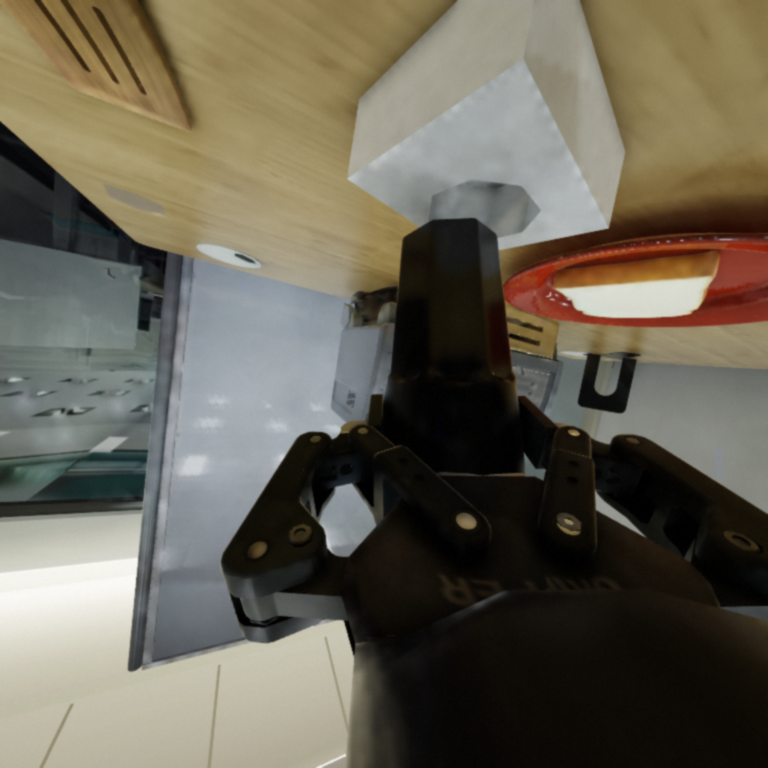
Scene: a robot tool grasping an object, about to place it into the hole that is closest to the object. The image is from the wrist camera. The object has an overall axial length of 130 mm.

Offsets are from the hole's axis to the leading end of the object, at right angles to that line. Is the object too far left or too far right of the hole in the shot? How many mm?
Left, 15.1 mm

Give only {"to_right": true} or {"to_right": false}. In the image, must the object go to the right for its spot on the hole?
{"to_right": true}

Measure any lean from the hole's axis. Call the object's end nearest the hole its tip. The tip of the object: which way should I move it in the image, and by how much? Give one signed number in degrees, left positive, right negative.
-10°

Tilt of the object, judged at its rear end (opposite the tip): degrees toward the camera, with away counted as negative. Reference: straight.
5°

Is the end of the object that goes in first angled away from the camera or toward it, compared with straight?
away

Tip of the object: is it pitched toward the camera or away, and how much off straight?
Away, 5°
